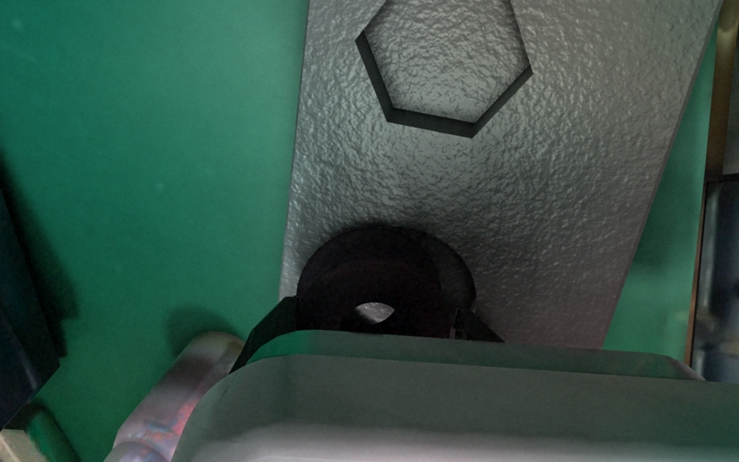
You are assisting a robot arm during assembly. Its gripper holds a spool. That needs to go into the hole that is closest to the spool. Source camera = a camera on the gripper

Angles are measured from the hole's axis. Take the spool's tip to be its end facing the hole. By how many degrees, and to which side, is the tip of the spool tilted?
13° to the left
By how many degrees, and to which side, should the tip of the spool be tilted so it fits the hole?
13° to the right
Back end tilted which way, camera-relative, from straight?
Toward the camera.
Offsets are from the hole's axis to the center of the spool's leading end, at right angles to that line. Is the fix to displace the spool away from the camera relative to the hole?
Yes
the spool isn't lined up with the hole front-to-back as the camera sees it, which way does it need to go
back, away from the camera
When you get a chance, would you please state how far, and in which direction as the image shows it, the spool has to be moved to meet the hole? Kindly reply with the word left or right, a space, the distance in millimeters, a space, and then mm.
right 6.5 mm
